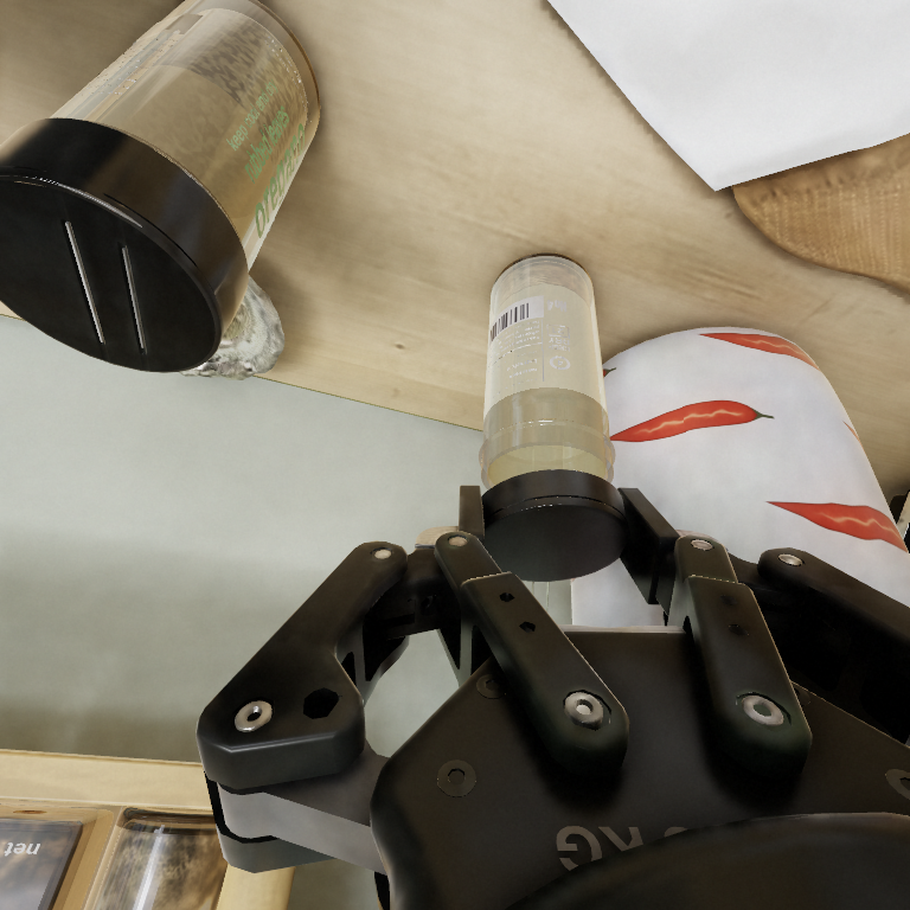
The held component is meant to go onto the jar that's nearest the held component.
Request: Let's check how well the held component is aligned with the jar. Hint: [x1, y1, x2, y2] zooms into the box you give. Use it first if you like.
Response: [400, 290, 680, 570]
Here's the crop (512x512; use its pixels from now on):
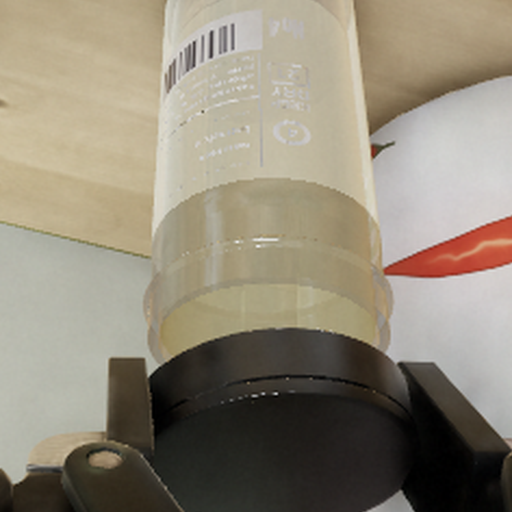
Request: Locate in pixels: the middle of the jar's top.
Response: (266, 344)
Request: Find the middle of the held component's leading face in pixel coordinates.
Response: (267, 411)
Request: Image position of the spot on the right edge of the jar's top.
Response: (391, 342)
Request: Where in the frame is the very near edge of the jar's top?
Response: (264, 276)
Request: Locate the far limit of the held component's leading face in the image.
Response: (270, 477)
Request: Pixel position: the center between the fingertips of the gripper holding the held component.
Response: (262, 401)
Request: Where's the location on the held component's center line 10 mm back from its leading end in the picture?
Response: (273, 458)
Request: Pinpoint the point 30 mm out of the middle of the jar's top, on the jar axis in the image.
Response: (270, 494)
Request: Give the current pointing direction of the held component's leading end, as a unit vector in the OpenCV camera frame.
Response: [0.01, -0.76, 0.65]
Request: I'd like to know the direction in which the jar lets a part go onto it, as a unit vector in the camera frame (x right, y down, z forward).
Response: [0.08, -0.84, 0.54]
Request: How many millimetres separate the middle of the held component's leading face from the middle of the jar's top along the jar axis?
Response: 12.5 mm
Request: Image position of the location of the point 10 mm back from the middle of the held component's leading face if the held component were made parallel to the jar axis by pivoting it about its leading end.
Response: (268, 461)
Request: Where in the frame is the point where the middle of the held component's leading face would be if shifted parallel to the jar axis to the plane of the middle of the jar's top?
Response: (265, 353)
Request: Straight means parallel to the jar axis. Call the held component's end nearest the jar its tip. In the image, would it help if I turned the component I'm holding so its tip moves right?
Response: Yes
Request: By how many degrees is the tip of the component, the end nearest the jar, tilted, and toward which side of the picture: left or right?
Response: 5° to the left
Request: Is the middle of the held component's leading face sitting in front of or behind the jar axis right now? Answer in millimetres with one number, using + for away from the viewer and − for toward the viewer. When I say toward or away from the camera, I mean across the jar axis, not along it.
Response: +3.4
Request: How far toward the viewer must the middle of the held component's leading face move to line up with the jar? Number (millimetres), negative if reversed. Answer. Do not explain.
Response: +3.4
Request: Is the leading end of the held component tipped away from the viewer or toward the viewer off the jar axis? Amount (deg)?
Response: 7° away
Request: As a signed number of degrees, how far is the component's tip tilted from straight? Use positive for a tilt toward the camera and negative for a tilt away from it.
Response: -7°
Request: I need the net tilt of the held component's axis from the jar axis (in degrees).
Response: 9
